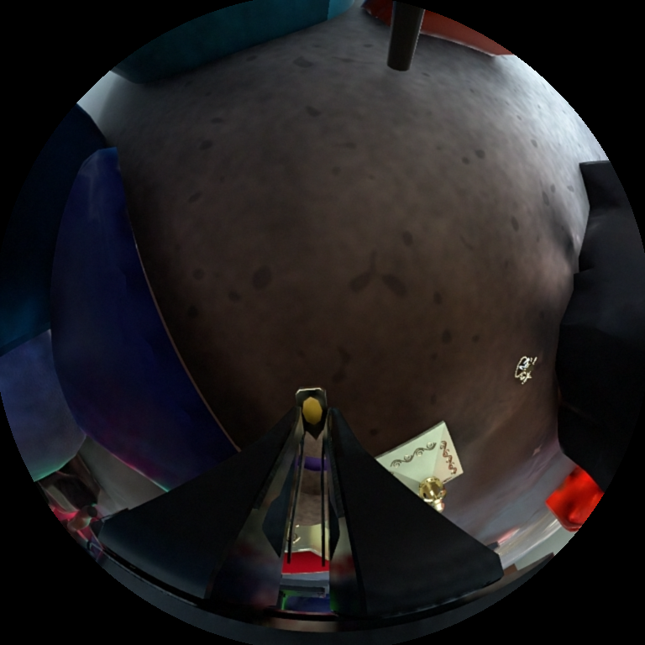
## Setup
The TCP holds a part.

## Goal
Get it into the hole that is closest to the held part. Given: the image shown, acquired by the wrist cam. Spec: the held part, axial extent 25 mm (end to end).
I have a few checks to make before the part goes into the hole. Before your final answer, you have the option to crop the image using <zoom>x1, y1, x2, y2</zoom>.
<zoom>230, 360, 410, 540</zoom>
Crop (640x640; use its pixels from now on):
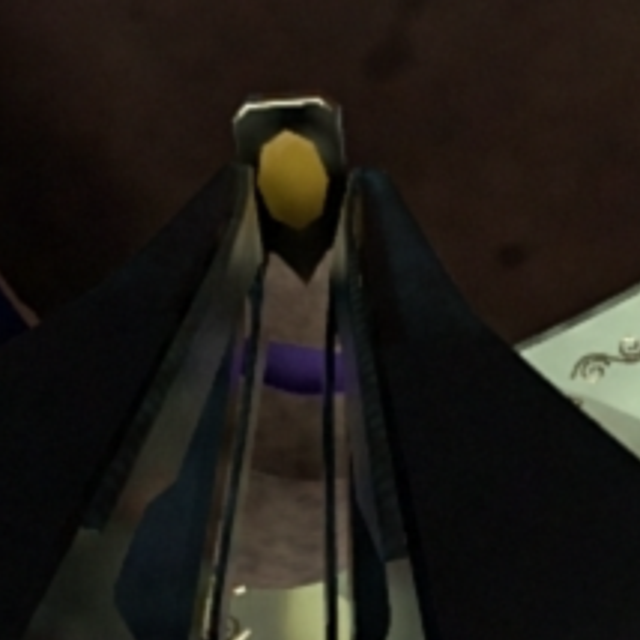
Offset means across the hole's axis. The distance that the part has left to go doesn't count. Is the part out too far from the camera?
No
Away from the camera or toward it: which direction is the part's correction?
Away from the camera.
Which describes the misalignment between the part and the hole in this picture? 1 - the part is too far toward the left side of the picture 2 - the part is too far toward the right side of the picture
1
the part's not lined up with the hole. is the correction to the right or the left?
to the right
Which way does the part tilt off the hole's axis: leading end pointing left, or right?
Right
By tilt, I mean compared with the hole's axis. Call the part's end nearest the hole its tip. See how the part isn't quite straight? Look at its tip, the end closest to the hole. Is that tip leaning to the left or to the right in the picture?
Right
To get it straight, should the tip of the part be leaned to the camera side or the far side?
Lean it 5.3° to the far side.
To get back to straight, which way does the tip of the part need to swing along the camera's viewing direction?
Away from the camera
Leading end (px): [307, 281]
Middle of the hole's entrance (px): [298, 370]
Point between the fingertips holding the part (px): [296, 211]
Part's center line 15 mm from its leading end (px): [293, 175]
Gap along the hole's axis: 24.5 mm
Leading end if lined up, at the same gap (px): [331, 249]
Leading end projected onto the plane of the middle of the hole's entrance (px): [275, 403]
